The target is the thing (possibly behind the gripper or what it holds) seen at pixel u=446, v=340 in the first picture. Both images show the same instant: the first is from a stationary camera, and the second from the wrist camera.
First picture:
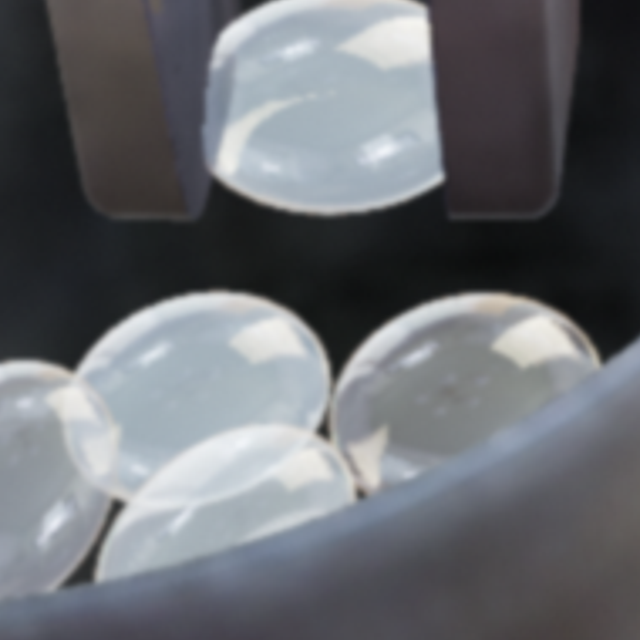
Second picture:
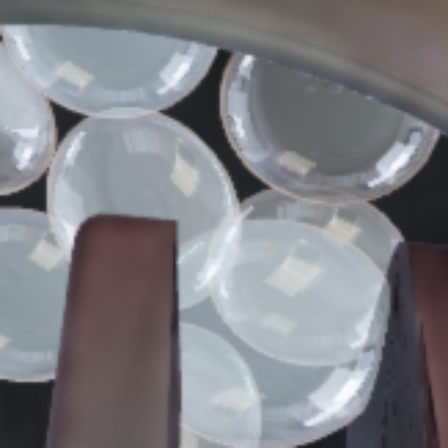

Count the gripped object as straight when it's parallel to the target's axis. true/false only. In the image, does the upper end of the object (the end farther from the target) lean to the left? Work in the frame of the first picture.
false
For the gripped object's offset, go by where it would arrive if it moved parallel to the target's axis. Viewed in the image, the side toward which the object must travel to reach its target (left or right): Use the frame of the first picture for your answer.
Right
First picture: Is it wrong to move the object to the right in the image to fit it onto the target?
No
